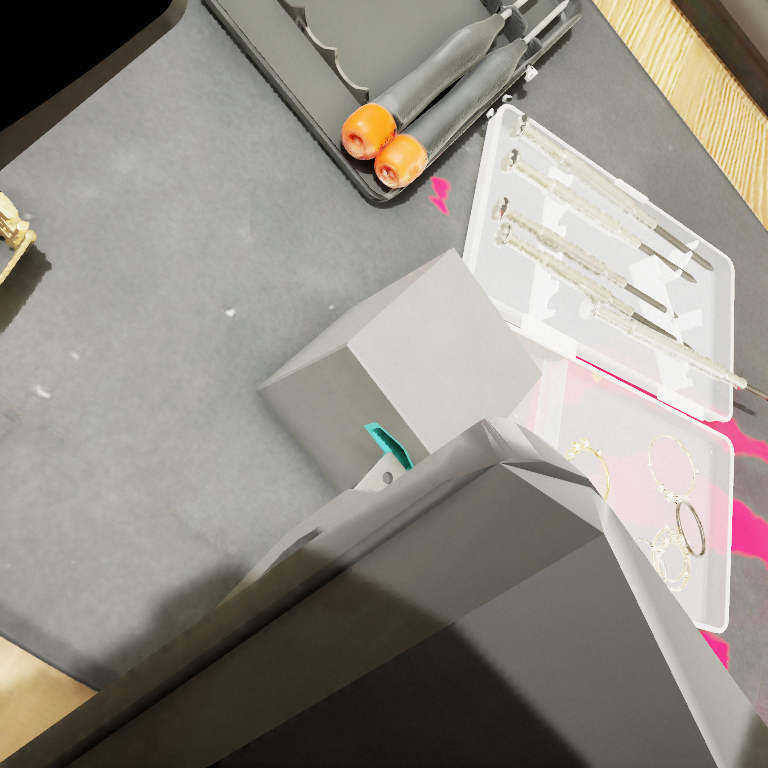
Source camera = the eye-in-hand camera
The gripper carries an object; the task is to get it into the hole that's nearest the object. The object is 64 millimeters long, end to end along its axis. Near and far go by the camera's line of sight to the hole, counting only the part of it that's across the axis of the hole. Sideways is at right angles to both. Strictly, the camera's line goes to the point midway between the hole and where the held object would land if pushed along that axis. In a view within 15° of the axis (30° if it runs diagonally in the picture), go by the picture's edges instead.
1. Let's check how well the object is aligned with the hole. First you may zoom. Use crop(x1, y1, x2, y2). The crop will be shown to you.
crop(350, 380, 490, 520)
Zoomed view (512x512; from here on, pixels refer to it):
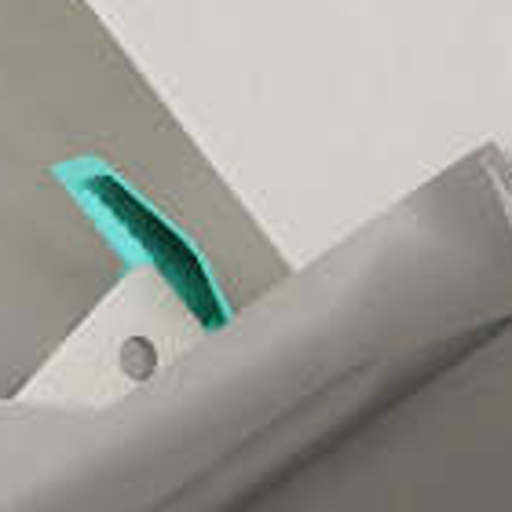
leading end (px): (181, 303)
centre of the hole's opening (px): (161, 256)
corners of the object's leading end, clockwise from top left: (133, 253), (146, 250), (228, 352), (215, 355)
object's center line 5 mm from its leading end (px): (122, 370)
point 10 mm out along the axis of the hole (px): (40, 388)
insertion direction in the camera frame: [0.60, -0.59, 0.54]
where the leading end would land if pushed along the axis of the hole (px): (197, 285)
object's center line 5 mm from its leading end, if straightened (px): (121, 369)
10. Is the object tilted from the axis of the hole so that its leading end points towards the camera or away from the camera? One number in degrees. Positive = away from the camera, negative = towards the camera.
0
